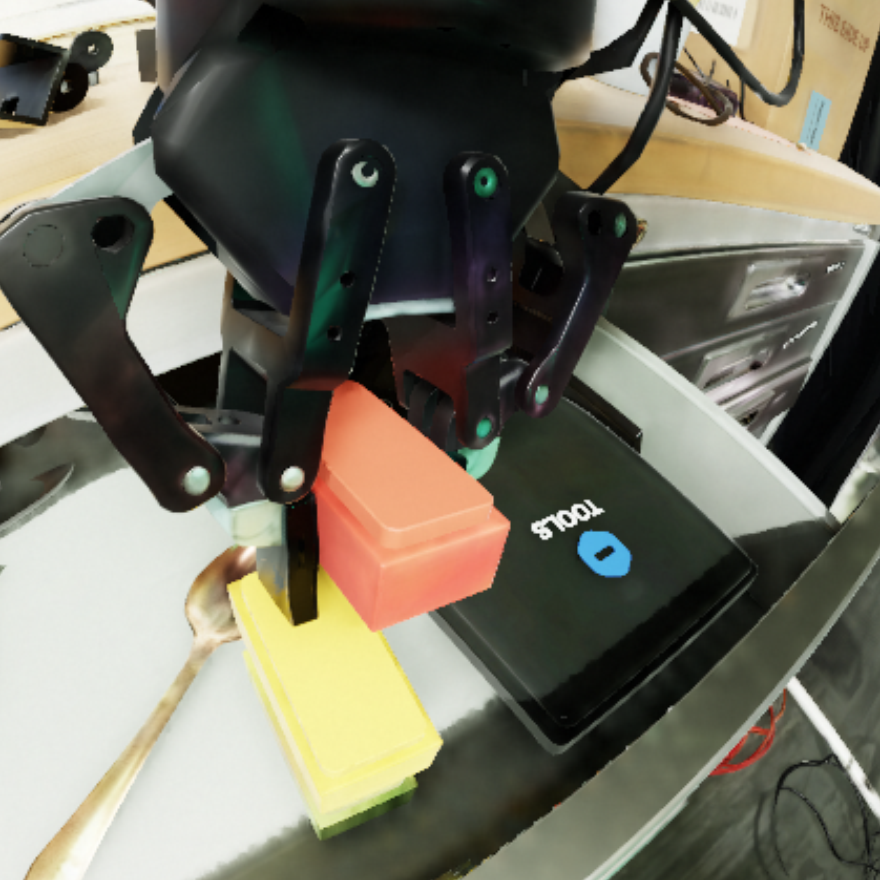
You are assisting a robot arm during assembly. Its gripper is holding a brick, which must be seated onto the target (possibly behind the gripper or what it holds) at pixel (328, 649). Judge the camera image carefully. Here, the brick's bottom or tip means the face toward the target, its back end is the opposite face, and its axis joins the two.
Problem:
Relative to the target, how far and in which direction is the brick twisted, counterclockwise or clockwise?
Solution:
It's twisted 4° counterclockwise.
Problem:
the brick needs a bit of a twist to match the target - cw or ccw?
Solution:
cw
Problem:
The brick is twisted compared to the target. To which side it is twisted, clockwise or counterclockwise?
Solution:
Counterclockwise
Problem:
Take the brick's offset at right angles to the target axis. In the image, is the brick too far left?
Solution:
No
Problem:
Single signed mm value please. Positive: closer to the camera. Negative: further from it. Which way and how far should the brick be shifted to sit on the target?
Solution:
26.2
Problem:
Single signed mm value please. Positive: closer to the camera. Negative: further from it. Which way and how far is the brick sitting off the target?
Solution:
-26.2
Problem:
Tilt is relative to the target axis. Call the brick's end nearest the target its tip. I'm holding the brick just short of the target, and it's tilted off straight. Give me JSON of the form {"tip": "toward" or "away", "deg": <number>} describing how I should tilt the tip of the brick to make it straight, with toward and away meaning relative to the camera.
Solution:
{"tip": "away", "deg": 11}
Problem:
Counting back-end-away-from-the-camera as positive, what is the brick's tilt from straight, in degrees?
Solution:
11 degrees
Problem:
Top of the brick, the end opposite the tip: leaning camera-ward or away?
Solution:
Away
